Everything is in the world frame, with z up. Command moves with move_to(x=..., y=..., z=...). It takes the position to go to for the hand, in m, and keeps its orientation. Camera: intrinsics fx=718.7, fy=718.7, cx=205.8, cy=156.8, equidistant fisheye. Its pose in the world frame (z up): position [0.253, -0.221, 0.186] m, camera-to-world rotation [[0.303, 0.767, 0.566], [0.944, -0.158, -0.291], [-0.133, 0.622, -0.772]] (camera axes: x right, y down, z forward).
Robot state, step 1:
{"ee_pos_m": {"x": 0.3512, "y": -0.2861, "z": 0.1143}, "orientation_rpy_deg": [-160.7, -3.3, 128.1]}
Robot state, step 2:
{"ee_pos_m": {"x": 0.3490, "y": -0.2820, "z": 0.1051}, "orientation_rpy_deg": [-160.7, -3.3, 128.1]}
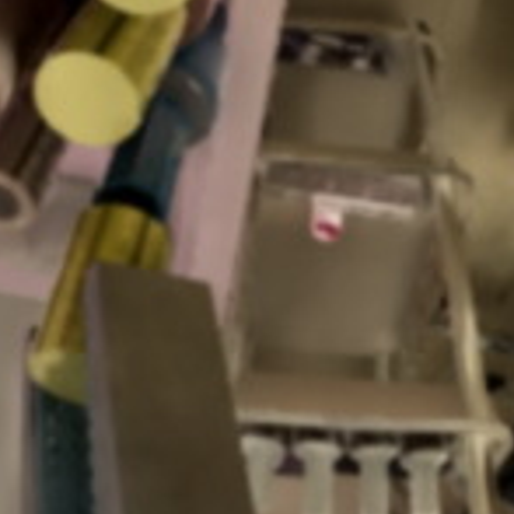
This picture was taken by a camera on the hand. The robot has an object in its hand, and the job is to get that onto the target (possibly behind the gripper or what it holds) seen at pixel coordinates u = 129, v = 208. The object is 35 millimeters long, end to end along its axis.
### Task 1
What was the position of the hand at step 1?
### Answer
{"x": 0.3512, "y": -0.2861, "z": 0.1143}
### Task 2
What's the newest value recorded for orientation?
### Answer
[-160.7, -3.3, 128.1]
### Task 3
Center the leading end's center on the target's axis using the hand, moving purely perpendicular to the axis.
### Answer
move_to(x=0.3445, y=-0.2792, z=0.1051)
